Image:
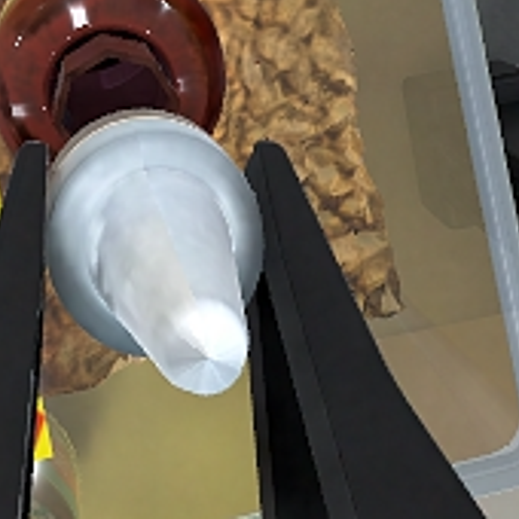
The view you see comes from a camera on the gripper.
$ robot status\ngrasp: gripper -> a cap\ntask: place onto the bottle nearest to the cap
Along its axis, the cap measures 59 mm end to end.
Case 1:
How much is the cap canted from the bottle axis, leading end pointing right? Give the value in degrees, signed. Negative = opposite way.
-0.7

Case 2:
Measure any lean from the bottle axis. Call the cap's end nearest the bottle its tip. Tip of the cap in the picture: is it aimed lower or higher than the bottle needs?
lower

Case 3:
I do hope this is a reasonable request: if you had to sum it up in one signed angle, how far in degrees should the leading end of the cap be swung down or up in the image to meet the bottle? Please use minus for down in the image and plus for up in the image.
+6.6°

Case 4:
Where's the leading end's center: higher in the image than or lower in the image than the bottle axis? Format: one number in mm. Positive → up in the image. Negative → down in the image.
-6

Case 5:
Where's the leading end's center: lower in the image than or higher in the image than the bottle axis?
Lower
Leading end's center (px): [140, 208]
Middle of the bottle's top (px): [117, 112]
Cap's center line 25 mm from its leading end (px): [161, 253]
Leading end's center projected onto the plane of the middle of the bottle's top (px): [123, 145]
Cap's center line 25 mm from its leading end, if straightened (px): [159, 279]
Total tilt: 6.6°
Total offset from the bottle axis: 6 mm
